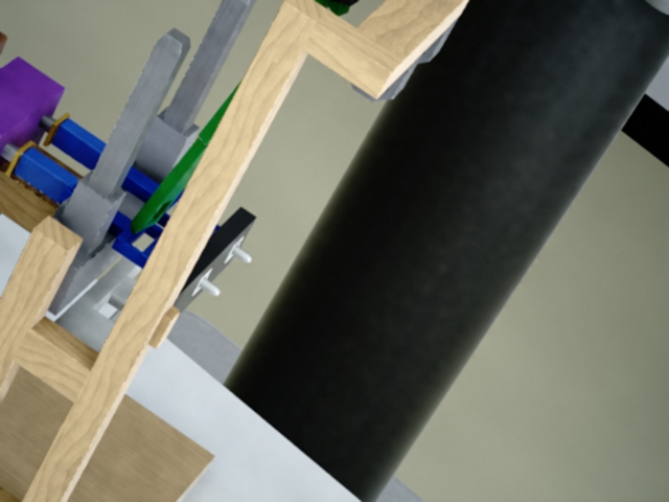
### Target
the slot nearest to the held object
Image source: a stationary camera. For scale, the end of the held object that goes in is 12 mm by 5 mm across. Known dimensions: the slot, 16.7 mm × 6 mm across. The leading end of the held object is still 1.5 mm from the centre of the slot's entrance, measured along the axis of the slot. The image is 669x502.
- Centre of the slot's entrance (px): (146, 236)
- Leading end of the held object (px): (138, 229)
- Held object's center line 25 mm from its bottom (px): (170, 188)
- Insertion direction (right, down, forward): [-0.42, 0.72, 0.56]
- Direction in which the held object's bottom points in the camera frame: [-0.55, 0.62, 0.57]
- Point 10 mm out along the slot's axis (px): (155, 218)
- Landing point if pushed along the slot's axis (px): (136, 232)
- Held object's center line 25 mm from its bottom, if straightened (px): (162, 182)
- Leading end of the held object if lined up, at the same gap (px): (147, 233)
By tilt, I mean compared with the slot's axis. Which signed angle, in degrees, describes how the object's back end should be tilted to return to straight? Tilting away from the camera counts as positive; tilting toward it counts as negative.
+2°
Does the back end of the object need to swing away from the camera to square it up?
Yes
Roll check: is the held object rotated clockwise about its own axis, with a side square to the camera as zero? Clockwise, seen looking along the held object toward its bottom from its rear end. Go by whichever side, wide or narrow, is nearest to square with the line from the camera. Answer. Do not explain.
Yes
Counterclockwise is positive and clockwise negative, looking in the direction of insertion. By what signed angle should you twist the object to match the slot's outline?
+11°
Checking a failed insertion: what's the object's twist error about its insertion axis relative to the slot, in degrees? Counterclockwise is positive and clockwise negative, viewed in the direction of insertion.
-11°
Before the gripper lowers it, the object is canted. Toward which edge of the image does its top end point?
Right
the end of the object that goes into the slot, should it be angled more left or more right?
right
